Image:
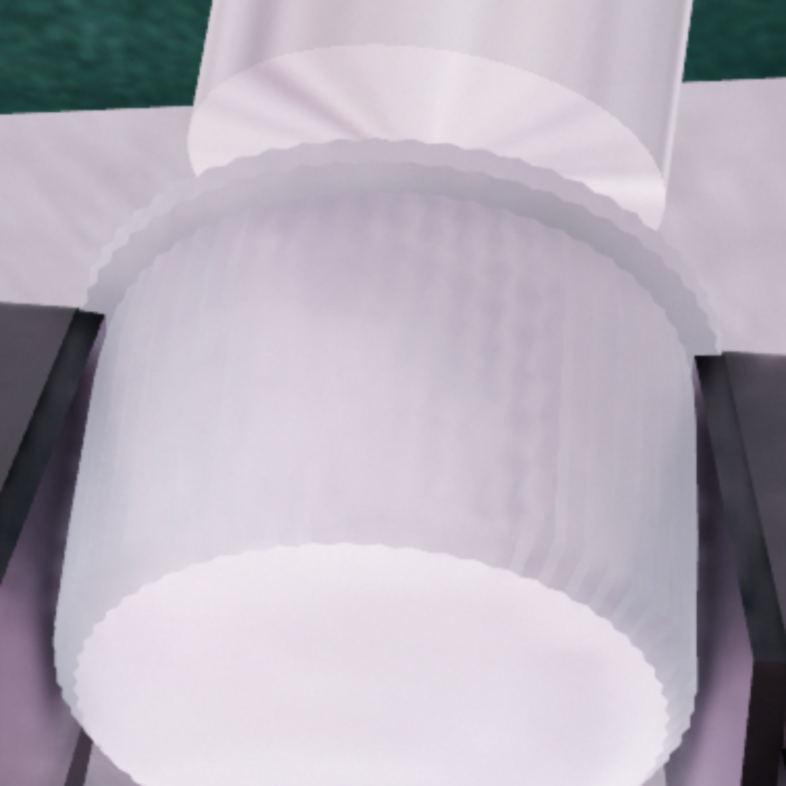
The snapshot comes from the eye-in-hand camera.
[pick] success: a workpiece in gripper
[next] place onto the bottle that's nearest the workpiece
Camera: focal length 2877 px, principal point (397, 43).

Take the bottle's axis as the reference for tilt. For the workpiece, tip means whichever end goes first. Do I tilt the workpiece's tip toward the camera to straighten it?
Yes.
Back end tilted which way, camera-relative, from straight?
Toward the camera.
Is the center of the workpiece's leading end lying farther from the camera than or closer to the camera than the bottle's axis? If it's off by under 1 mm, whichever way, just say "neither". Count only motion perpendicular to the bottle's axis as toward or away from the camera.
Farther
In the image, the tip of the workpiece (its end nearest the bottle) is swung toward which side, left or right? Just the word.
left
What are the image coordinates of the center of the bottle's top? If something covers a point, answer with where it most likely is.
(424, 181)
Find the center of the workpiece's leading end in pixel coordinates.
(399, 352)
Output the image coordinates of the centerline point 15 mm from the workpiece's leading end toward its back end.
(380, 589)
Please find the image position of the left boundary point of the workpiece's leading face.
(79, 316)
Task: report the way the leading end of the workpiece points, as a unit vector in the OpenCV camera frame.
[0.07, -0.72, 0.69]
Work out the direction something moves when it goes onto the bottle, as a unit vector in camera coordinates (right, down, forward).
[0.14, -0.84, 0.53]
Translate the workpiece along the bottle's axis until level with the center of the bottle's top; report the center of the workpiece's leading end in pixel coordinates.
(420, 222)
